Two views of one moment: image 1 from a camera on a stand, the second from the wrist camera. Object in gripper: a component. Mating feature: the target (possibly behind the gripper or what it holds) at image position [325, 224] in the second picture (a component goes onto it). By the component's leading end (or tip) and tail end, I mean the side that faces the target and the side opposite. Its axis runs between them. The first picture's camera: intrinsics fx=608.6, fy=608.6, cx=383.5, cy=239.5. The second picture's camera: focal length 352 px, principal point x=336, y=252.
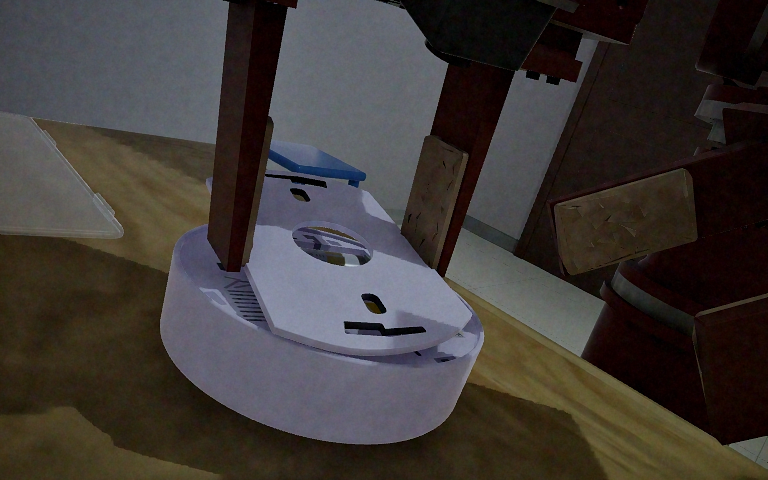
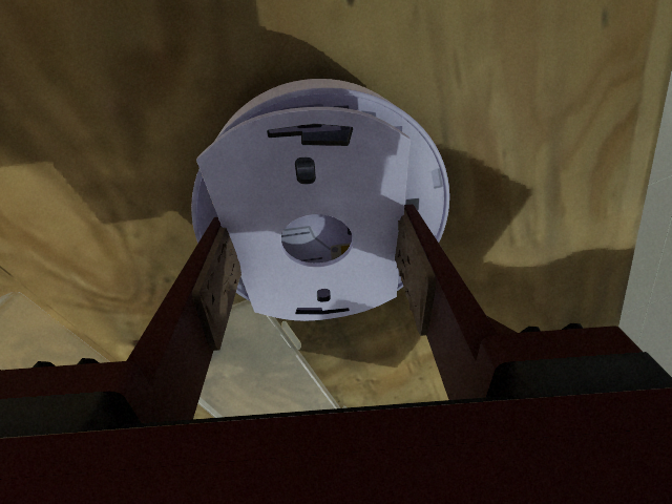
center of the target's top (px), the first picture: x=334, y=284
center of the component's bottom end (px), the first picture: x=330, y=249
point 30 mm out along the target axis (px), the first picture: x=363, y=194
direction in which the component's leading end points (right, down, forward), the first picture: [-0.31, 0.84, 0.44]
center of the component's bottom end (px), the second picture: x=315, y=239
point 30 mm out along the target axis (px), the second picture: x=335, y=272
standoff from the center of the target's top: 11.1 mm
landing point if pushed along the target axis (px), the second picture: x=313, y=223
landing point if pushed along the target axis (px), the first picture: x=319, y=282
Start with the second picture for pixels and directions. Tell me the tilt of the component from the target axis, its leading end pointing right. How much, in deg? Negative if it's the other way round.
+5
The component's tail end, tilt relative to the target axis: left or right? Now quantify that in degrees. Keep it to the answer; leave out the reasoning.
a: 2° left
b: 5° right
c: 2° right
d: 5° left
d
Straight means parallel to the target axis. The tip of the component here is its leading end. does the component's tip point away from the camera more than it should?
no
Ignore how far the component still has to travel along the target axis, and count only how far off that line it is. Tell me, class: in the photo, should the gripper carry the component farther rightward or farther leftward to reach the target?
It should carry it farther rightward.
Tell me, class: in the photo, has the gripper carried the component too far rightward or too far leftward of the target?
It has carried it too far leftward.
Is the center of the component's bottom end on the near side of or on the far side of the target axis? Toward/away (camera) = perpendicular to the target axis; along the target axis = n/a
near side
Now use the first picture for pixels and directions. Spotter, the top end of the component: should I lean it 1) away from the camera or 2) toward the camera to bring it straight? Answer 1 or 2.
1
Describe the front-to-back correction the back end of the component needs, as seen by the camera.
Leaning away from the camera
